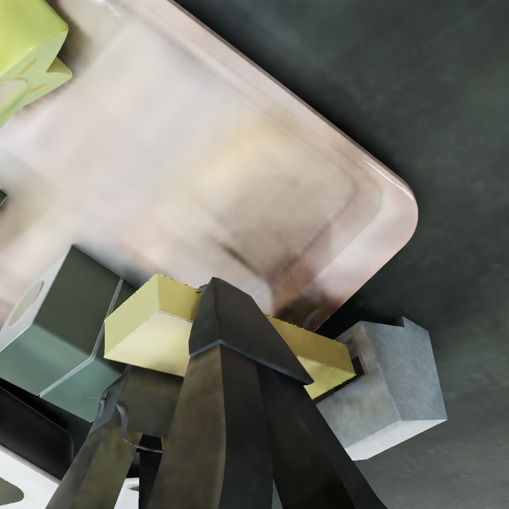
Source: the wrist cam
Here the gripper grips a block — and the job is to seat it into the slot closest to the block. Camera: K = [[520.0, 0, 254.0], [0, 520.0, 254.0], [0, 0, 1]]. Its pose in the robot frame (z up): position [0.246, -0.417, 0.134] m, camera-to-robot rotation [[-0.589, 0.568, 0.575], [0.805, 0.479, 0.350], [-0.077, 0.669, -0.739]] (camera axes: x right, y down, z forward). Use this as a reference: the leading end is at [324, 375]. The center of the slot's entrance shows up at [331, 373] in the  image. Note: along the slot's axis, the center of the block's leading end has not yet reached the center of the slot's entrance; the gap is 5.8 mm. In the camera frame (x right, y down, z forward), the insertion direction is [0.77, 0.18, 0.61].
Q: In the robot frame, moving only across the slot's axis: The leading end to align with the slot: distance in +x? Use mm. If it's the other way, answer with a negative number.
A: 1.4
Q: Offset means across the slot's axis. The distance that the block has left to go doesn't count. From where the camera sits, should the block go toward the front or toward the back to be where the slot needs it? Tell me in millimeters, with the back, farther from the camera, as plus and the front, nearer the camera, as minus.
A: +2.0 mm
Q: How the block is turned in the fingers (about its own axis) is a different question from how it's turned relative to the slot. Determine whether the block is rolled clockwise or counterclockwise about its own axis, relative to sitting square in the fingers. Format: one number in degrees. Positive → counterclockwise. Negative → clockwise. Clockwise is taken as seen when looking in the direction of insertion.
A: 1
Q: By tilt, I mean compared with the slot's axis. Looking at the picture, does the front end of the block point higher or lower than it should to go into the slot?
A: lower
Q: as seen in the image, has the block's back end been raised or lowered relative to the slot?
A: it's been raised.
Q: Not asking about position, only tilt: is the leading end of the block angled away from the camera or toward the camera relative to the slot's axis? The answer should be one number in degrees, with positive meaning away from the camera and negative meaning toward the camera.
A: 3
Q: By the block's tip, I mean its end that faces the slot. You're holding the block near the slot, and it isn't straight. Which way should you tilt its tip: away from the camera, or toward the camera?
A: toward
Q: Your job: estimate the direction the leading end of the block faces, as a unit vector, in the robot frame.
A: [0.12, 0.95, -0.28]
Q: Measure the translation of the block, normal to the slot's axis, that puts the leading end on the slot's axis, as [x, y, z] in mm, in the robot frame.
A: [1.4, -0.7, -1.6]
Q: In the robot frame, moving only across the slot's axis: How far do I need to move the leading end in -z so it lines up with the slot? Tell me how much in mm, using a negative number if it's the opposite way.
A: 1.6
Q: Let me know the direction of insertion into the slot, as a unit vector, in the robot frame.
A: [0.00, 0.92, -0.39]
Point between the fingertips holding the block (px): [184, 315]
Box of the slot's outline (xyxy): [302, 339, 364, 405]
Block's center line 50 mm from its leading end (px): [211, 341]
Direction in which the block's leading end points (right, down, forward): [0.72, 0.33, 0.61]
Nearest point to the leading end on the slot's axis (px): [320, 372]
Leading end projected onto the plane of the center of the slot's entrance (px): [336, 376]
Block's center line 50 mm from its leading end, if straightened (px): [201, 369]
